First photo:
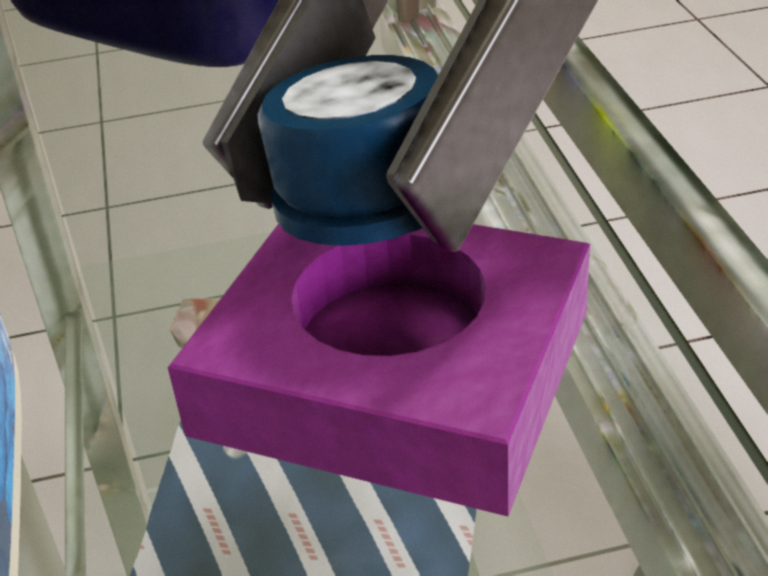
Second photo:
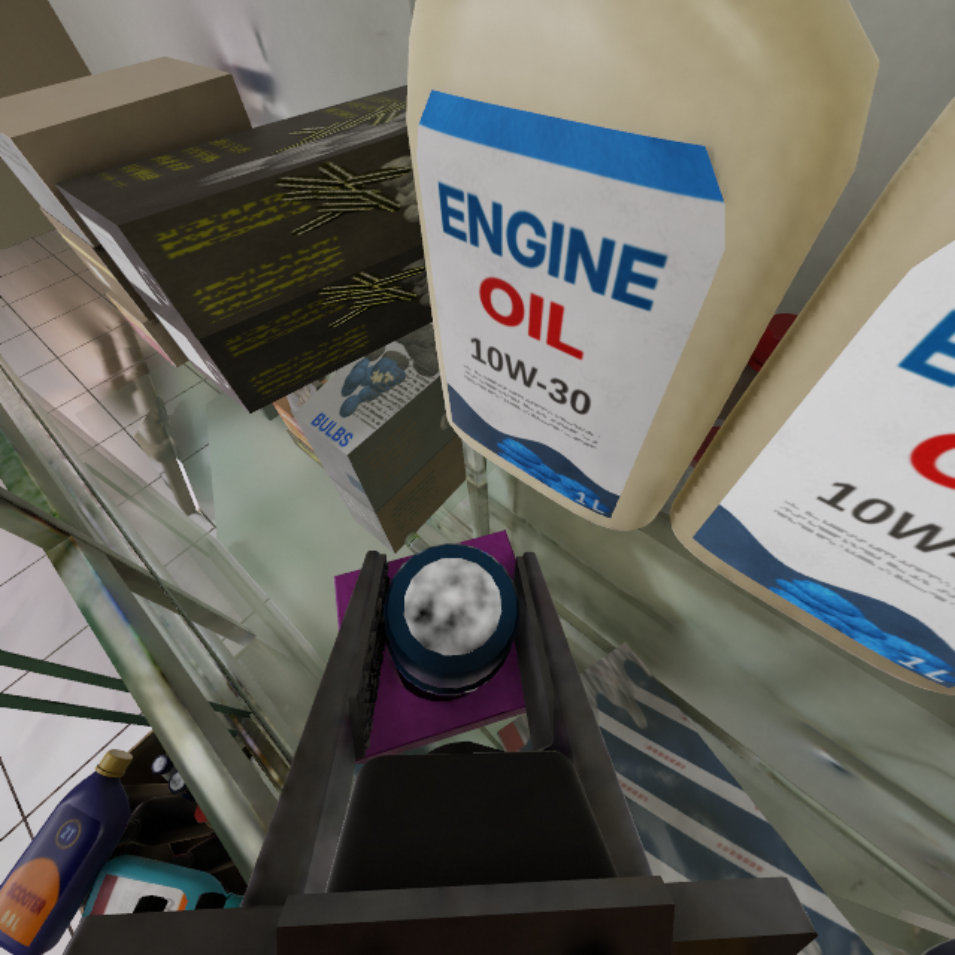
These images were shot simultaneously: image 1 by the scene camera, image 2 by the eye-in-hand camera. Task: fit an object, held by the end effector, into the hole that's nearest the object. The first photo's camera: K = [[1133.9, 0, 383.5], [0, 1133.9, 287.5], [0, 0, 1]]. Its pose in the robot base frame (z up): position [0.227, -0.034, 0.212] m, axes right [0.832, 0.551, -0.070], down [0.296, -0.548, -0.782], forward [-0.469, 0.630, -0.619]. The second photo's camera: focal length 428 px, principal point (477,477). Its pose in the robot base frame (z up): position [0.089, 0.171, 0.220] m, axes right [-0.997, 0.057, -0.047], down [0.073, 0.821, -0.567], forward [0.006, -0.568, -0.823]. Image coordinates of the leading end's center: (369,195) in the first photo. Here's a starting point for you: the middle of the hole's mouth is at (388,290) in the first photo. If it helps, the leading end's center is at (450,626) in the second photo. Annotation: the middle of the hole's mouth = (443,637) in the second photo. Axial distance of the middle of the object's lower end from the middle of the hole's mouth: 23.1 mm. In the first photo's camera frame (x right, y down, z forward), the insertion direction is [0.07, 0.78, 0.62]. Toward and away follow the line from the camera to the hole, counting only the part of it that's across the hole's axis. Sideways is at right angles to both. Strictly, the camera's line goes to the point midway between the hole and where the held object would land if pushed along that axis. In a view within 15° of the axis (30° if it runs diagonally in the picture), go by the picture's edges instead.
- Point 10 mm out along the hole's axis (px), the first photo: (385,255)
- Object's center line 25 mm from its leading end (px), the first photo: (348,88)
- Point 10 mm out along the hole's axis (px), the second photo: (440,629)
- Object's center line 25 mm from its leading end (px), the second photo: (453,603)
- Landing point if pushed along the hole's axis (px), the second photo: (456,643)
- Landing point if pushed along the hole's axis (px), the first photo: (377,278)

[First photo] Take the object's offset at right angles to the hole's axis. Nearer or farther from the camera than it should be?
farther

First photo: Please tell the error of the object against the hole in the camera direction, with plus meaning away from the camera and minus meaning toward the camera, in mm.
+4.9 mm

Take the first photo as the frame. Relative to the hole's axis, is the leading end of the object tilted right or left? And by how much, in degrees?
Right, 5°

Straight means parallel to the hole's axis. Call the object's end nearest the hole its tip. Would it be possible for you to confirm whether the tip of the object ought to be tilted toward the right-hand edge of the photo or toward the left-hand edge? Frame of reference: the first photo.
It ought to be tilted toward the left-hand edge.

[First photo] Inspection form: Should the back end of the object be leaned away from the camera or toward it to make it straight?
The back end should be leaned 6° toward the camera.

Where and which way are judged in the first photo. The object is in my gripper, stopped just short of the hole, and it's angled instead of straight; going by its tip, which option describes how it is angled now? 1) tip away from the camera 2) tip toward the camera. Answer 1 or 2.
2

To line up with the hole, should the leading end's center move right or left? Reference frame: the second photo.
Left

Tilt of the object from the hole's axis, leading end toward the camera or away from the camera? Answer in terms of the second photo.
Away

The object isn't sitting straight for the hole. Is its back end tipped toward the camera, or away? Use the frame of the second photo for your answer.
Toward
